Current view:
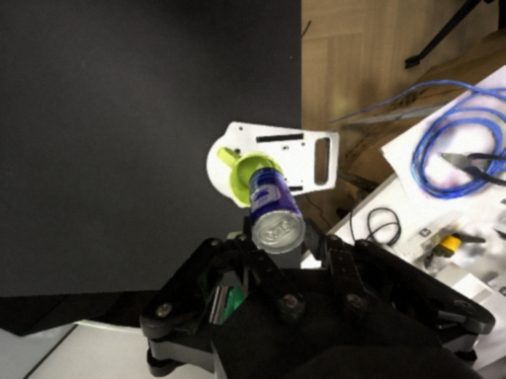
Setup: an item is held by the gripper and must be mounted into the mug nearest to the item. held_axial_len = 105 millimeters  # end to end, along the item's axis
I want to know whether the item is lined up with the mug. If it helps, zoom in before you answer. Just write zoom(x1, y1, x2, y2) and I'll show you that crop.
zoom(180, 110, 330, 260)
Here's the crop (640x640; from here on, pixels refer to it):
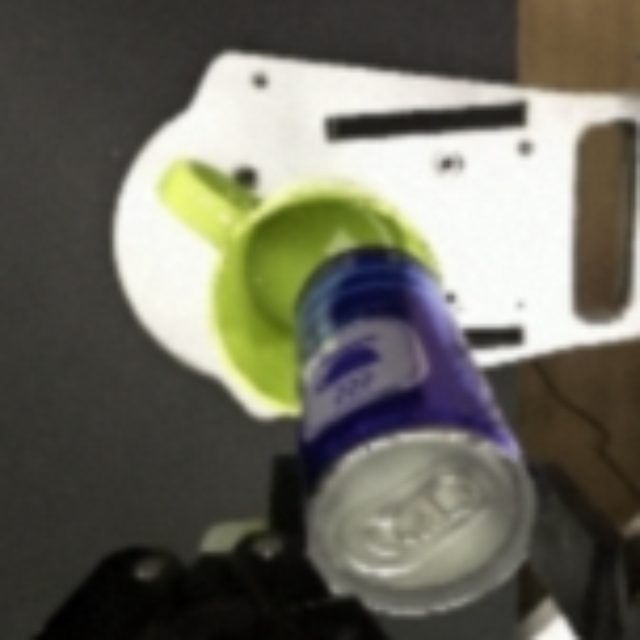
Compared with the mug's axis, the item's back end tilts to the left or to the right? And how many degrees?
3° right
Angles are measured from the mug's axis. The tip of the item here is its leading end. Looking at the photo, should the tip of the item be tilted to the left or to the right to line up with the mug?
To the right.
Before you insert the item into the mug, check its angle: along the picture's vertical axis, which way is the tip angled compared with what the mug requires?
Up
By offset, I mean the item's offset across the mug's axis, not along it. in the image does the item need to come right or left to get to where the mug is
left
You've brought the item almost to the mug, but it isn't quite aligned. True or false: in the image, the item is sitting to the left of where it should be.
False
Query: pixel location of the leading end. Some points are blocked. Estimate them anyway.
(369, 316)
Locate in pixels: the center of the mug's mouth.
(326, 311)
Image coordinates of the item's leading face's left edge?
(294, 317)
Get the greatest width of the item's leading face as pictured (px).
151
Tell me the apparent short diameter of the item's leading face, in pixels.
134
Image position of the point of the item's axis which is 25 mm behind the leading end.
(378, 351)
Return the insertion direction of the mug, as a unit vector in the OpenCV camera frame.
[0.02, -0.29, 0.96]
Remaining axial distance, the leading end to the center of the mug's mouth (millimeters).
Hard to tell when looking along the axis: probably 6 to 33 mm. A look from the side would help.
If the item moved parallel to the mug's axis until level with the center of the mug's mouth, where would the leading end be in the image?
(367, 307)
